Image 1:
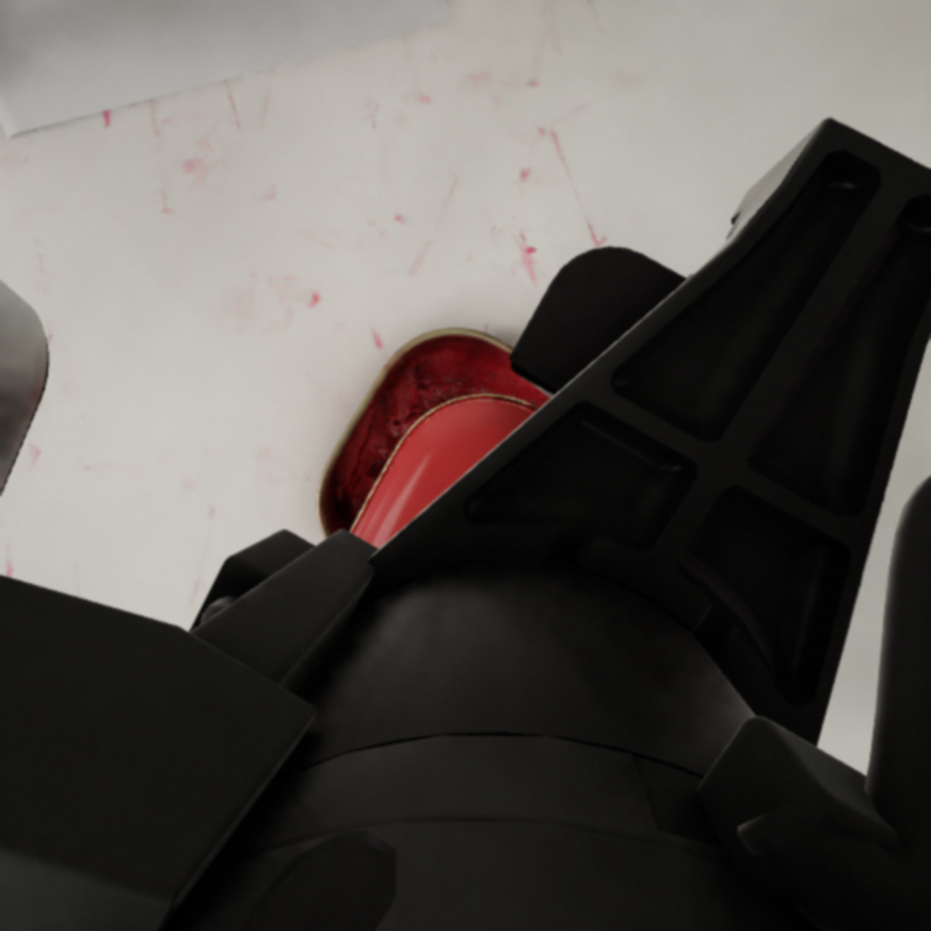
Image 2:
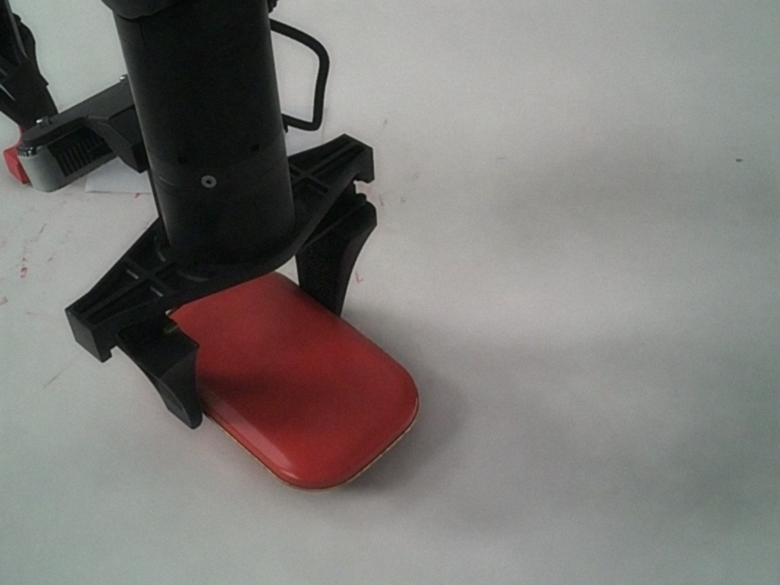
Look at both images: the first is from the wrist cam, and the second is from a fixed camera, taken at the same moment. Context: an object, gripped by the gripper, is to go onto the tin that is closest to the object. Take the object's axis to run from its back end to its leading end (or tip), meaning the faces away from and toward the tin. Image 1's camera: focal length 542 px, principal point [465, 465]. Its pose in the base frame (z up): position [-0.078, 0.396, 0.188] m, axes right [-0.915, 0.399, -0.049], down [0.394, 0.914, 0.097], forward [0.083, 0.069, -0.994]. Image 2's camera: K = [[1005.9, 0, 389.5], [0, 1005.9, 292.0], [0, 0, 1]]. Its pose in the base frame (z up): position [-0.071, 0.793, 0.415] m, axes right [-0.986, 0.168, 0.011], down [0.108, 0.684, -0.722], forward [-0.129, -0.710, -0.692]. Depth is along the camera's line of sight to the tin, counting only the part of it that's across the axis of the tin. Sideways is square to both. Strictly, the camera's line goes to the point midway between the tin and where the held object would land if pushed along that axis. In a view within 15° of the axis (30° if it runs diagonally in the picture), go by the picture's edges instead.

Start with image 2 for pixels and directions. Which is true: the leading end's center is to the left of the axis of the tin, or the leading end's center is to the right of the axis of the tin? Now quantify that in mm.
1.5 mm right
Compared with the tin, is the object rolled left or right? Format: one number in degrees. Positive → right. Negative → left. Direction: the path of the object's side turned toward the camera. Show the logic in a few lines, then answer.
Across its leading end, its midline runs from [217, 427] to [345, 327]
Matched to the tin, that would run from [214, 425] to [347, 329]
So it's rolled about 2° right
=> 2
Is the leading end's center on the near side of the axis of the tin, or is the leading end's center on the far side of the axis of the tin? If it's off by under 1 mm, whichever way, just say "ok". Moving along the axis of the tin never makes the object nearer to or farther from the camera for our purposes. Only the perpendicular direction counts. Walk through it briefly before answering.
Image 2: leading end at [284, 375], tin at [279, 352]
Image 1: leading end at [581, 610], tin at [545, 534]
Let g be the gap along the axis, d the offset away from image 2's camera, and s the offset to the right in image 2
s ≈ 1.5 mm
In image 2 it looks -11.5 mm out along the axis: 0.68 g + 0.73 d = -11.5
In image 1 it looks 23.4 mm out along the axis: 0.24 g - 0.97 d + 0.03 s = 23.4
Solving: g = 7.1 mm, d = -22.3 mm
=> Near side
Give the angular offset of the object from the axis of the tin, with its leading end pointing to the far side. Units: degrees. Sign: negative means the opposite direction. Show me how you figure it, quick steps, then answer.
If it were straight, the object would be seen about 42° from end-on
It's seen about 37° from end-on
Its back end leans 42 - 37 = 5° to the near side, so its leading end points to the far side
=> 5
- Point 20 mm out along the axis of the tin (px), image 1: [552, 551]
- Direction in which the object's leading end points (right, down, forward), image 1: [0.02, -0.17, 0.99]
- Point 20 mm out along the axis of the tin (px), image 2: [276, 325]
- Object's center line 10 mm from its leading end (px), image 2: [283, 362]
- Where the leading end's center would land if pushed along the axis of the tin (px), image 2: [285, 384]
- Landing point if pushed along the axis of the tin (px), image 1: [578, 601]
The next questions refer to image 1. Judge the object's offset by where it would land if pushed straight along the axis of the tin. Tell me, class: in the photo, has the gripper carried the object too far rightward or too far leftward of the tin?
It has carried it too far rightward.
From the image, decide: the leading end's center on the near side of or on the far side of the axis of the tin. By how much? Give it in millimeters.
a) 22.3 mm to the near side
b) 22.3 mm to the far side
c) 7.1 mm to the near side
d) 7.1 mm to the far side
b
